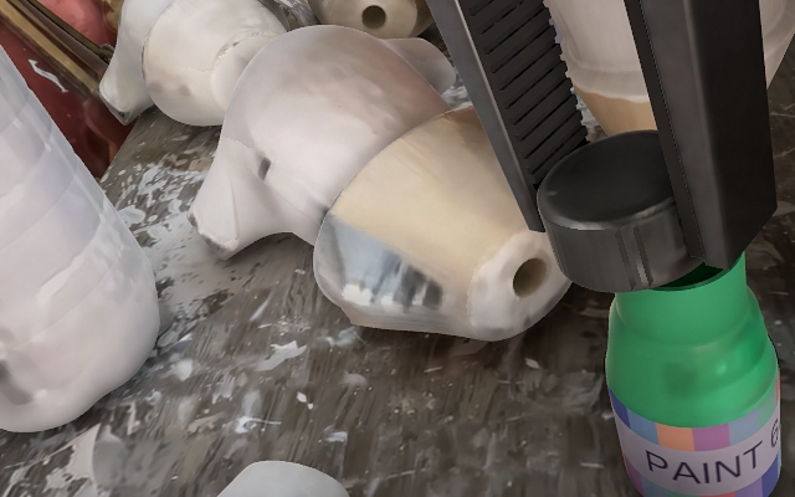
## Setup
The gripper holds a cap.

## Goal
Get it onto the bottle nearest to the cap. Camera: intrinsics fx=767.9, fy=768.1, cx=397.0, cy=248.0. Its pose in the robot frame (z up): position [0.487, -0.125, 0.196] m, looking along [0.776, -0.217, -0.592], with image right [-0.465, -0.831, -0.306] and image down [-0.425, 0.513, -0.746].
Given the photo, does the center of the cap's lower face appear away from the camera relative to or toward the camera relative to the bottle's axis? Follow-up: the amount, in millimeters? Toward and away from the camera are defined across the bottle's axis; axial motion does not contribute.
1 mm away
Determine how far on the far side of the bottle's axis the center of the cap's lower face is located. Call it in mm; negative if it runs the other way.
1
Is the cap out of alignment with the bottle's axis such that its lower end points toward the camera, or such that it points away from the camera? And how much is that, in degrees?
3° toward
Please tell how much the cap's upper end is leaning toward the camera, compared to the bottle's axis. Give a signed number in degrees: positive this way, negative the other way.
-3
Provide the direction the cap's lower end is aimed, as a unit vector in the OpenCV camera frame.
[0.38, 0.77, 0.51]
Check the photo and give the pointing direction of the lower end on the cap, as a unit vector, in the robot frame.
[-0.11, -0.04, -0.99]
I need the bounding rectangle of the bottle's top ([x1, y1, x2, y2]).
[607, 205, 743, 290]
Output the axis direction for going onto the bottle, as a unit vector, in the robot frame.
[0.00, 0.00, -1.00]
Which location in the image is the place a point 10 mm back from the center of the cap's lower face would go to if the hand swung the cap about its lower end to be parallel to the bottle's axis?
(630, 202)
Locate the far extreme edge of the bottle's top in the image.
(666, 206)
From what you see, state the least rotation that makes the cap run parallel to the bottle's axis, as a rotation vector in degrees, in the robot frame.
[2, -6, 0]
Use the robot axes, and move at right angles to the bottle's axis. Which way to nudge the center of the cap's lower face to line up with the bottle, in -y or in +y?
-y
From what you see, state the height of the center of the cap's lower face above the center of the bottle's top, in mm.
3
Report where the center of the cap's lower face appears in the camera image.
(635, 238)
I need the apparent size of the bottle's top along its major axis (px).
138
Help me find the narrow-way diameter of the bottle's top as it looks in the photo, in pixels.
85
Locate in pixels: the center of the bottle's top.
(673, 246)
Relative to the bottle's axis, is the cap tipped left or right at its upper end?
Left
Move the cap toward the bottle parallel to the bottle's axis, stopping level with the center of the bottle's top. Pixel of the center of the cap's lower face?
(637, 248)
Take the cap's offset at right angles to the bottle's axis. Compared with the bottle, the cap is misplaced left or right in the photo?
Left
